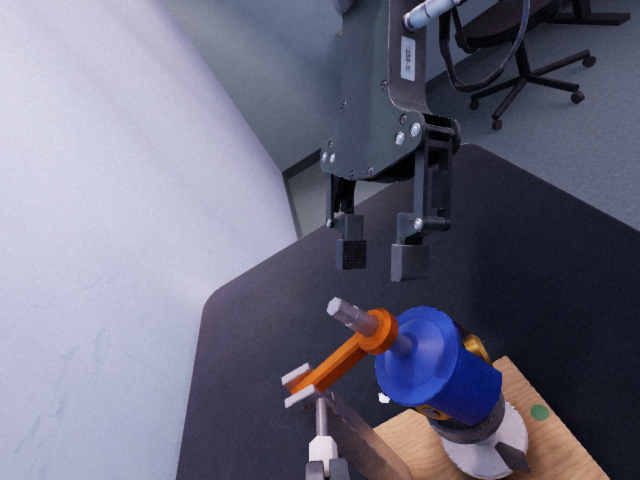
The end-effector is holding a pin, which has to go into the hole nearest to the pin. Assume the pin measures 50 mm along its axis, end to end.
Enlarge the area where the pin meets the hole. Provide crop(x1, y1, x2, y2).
crop(280, 360, 380, 460)
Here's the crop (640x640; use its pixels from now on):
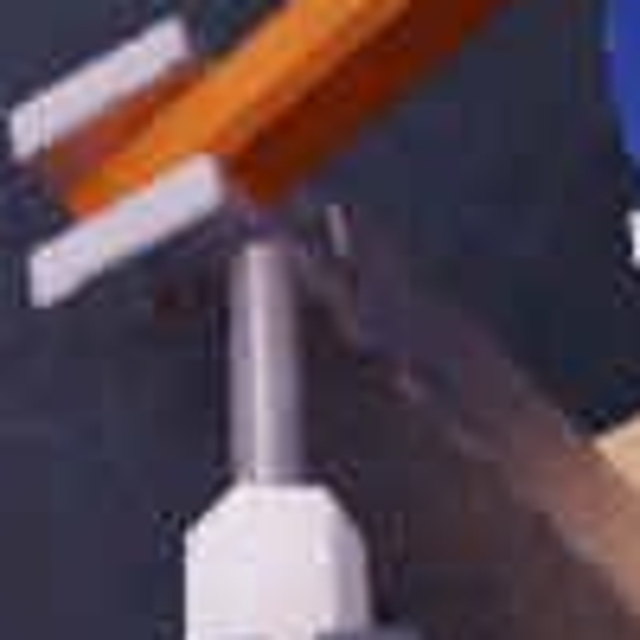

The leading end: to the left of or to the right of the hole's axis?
right

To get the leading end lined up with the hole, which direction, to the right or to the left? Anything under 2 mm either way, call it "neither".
left

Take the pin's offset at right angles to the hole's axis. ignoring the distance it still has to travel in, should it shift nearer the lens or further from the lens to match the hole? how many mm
further from the lens, 6.1 mm

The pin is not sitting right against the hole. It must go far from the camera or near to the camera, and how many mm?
Far from the camera, by 6.1 mm.

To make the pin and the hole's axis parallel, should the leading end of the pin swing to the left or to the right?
left

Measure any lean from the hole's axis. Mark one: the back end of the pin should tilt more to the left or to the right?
right

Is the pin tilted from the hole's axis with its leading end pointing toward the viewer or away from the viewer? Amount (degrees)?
7.9° away

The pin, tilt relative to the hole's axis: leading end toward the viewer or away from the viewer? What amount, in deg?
7.9° away

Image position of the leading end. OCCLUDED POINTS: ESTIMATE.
[263, 259]

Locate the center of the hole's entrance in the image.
[182, 306]

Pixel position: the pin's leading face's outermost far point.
[267, 284]

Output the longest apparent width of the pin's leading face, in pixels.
66

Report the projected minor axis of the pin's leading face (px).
50

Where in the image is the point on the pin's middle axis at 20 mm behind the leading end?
[270, 449]

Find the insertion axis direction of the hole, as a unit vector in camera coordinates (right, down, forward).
[-0.19, -0.48, 0.85]

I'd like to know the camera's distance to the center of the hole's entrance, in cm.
24.1 cm

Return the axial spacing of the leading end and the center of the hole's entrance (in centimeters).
0.18

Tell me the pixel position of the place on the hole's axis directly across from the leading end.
[186, 323]

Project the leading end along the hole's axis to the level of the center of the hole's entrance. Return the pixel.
[259, 242]
